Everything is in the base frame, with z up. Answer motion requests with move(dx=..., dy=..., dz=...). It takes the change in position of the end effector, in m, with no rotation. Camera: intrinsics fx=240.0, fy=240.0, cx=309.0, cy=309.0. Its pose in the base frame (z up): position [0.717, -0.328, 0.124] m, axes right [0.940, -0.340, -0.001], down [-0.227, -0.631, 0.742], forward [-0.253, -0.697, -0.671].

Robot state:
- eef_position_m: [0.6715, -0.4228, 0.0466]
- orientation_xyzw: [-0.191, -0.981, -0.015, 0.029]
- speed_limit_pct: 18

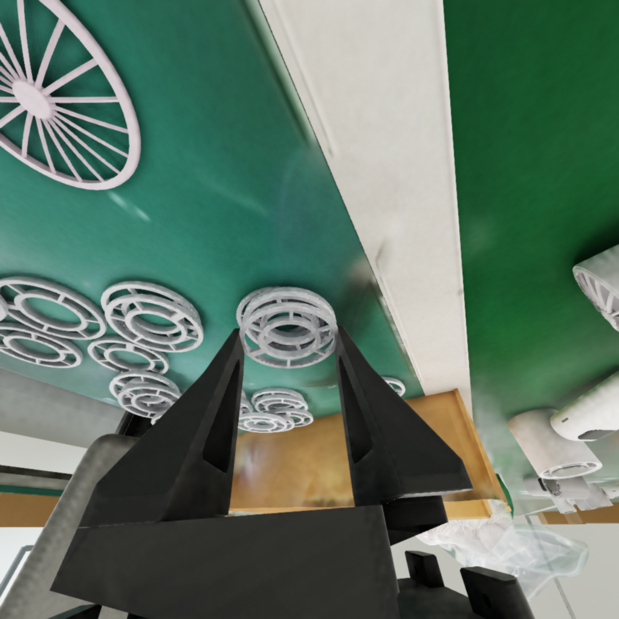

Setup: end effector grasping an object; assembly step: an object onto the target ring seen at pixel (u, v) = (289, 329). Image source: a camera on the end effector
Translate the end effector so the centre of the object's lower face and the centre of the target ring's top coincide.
move(dx=-0.0012, dy=-0.0020, dz=-0.0060)
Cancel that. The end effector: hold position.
move(dx=0.0000, dy=0.0000, dz=0.0000)
